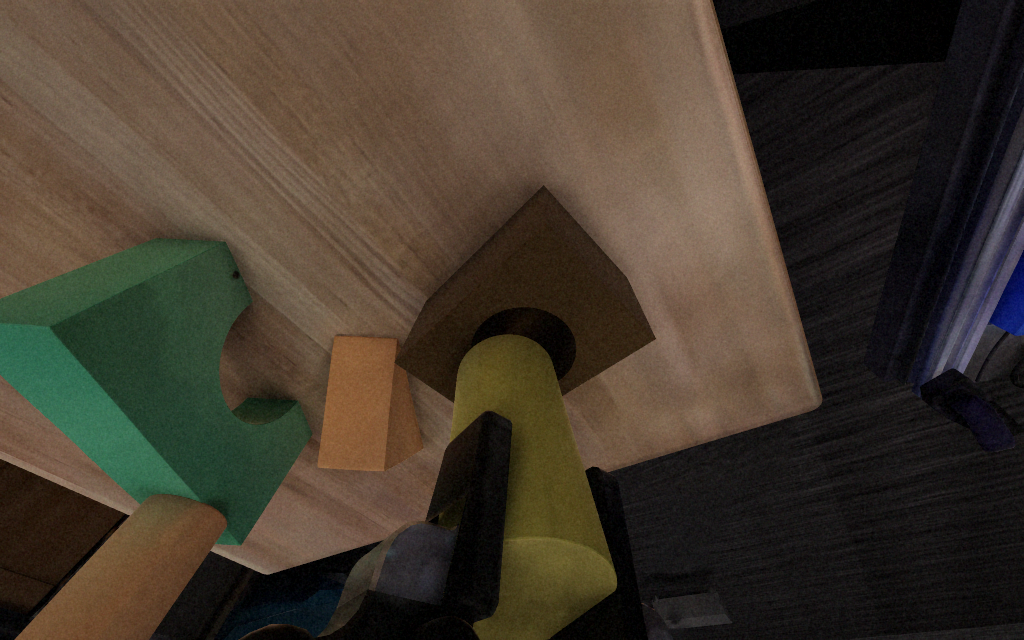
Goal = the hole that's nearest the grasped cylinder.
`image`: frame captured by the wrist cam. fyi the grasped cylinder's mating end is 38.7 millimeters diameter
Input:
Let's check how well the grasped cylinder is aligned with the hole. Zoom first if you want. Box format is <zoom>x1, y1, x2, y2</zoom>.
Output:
<zoom>290, 200, 720, 630</zoom>
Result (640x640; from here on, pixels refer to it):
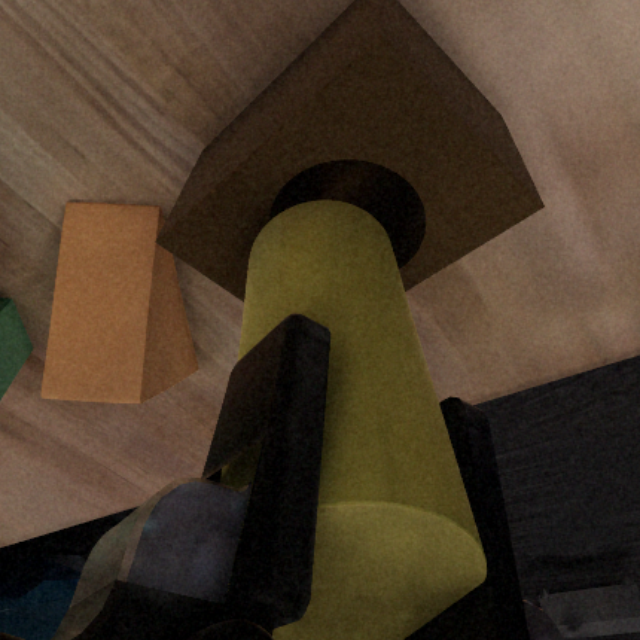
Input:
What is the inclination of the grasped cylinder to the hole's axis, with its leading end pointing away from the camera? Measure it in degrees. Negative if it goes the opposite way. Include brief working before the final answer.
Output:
Leading end at (321, 262)
50 mm back along its center line: (334, 426)
If it were straight, that would be at (300, 450)
The difference has a component of 22.6 px nearer to the camera
At about 2.98 px/mm, that's 22.6 / 2.98 = 7.6 mm
Its rear end leans asin(7.6 / 50) = 9° that way, so its leading end points further from the camera
Answer: +9
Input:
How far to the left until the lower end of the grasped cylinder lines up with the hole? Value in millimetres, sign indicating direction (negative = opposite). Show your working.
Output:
Leading end at (321, 262), hole at (347, 226)
Gap along the axis ≈ 5.3 mm
Pushed straight in, it lands at (322, 249)
Its miss has a component of 23.0 px to the left
Scale that way ≈ 3.72 px/mm
Offset = 23.0 / 3.72 = 6.2 mm
Answer: -6.2
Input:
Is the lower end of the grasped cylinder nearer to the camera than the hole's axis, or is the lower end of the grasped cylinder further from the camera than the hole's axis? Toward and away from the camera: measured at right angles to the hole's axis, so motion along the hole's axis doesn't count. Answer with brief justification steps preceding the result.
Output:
Leading end at (321, 262), hole at (347, 226)
Gap along the axis ≈ 5.3 mm
Pushed straight in, it lands at (322, 249)
Its miss has a component of 24.6 px further from the camera
Scale that way ≈ 2.83 px/mm
Offset = 24.6 / 2.83 = 8.7 mm
Answer: Further
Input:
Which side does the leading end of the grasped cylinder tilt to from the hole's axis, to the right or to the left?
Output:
Left
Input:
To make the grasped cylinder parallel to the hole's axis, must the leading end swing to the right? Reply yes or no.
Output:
Yes
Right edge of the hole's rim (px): (427, 233)
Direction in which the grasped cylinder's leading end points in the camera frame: [-0.06, -0.43, 0.90]
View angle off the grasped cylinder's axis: 35°
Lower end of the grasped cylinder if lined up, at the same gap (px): (346, 240)
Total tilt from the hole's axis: 11°
